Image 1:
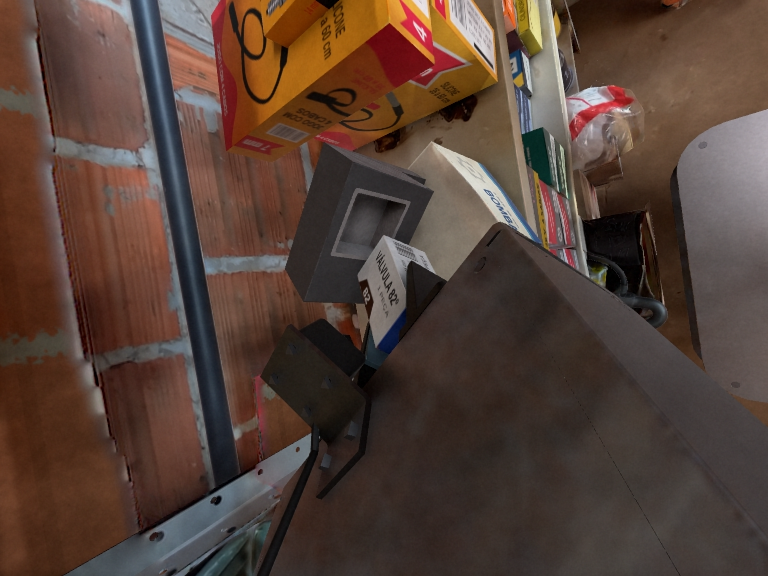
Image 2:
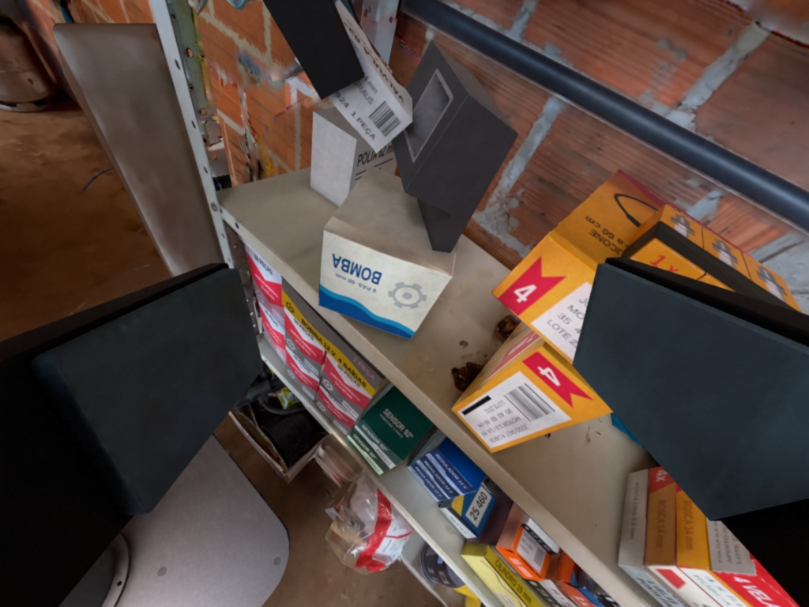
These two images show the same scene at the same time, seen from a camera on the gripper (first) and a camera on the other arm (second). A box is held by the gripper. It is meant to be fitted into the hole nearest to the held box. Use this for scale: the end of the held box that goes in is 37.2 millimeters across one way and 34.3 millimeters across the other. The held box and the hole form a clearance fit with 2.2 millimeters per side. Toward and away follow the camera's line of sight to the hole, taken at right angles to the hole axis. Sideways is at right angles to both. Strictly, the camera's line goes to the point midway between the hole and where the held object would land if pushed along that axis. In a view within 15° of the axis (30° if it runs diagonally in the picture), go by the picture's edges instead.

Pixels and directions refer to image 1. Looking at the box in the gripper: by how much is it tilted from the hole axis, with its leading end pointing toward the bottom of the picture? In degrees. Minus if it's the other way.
-14
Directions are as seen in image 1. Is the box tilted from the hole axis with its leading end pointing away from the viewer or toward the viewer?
away
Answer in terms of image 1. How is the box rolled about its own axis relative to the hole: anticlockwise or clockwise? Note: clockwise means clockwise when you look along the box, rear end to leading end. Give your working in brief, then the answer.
Across its leading end, its midline runs from [377, 283] to [405, 242]
Matched to the hole, that would run from [379, 284] to [402, 241]
So it's rolled about 6° clockwise
Answer: clockwise
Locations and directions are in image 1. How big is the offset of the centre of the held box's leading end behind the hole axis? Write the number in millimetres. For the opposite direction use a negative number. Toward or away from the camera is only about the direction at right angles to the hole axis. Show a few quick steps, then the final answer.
Image 1: leading end at [390, 263], hole at [371, 228]
Image 2: leading end at [394, 126], hole at [425, 116]
Let g be the gap along the axis, d the offset away from image 1's camera, and s the offset downward in image 1
s ≈ 8.3 mm
In image 1 it looks 26.3 mm out along the axis: 0.63 g + 0.77 d - 0.02 s = 26.3
In image 2 it looks 16.5 mm out along the axis: 0.92 g + 0.24 d + 0.29 s = 16.5
Solving: g = 8.1 mm, d = 27.8 mm
Answer: 27.8
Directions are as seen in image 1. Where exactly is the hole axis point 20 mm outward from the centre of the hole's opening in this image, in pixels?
[387, 242]
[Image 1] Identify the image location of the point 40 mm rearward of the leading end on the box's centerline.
[403, 299]
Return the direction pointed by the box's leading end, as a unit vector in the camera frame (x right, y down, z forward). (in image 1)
[-0.18, -0.59, 0.79]
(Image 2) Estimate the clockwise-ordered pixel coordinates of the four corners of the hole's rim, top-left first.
[435, 73], [451, 100], [414, 158], [404, 128]
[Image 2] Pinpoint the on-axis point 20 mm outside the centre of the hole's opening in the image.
[399, 99]
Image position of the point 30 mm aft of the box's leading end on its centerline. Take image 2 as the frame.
[365, 88]
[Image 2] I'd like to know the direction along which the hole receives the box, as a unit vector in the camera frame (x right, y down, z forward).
[0.83, 0.19, 0.52]
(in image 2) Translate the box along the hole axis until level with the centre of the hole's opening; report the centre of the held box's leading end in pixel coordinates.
[403, 131]
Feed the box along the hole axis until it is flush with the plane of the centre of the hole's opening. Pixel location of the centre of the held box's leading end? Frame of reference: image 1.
[385, 258]
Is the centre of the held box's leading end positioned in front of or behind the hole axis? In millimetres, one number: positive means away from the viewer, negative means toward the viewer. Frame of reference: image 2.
24.6
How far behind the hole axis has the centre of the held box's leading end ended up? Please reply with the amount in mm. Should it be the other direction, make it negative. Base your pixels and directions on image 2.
24.6
